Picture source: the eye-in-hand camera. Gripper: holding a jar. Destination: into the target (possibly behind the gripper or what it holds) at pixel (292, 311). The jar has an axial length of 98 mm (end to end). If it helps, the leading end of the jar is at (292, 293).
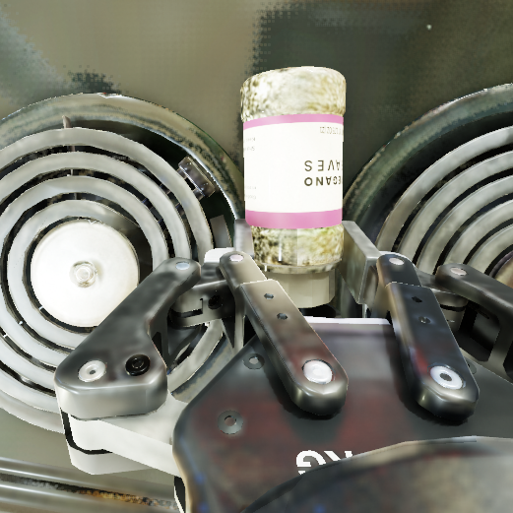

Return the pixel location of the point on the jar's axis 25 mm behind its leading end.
(292, 242)
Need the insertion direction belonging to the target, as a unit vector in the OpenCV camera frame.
[0.04, 1.00, 0.07]
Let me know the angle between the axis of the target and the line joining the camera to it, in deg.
71
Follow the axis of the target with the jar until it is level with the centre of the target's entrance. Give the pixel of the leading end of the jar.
(293, 311)
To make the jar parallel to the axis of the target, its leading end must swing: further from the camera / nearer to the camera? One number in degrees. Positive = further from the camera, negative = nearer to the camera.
-3
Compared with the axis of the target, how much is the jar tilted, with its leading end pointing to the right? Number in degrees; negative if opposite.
-1
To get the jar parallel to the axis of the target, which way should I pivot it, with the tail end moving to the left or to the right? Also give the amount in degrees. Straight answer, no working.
1° left
